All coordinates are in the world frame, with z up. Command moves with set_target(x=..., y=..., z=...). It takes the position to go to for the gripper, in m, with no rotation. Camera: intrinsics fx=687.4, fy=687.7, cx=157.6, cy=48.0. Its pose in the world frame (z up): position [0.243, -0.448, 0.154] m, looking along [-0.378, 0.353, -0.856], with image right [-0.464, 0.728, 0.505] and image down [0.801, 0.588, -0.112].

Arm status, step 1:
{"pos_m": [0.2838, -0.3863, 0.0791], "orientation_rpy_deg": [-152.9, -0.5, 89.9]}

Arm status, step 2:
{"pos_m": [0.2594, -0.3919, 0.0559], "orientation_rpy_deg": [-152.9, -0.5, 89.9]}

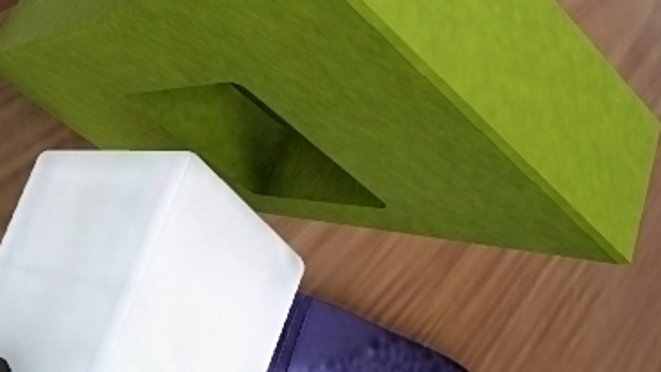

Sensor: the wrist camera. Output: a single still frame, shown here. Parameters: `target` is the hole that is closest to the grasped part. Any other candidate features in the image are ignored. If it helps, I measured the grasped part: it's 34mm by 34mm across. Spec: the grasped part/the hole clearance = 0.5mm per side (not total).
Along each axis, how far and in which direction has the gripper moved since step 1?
[-0.0244, -0.0056, -0.0232]
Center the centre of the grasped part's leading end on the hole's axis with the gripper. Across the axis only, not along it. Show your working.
Now at [0.2594, -0.3919, 0.0559]
Move by [0.0000, 0.0057, 0.0037]
x: 0.2594 + 0.0000 = 0.2594
y: -0.3919 + 0.0057 = -0.3862
z: 0.0559 + 0.0037 = 0.0596
Answer: set_target(x=0.2594, y=-0.3862, z=0.0596)
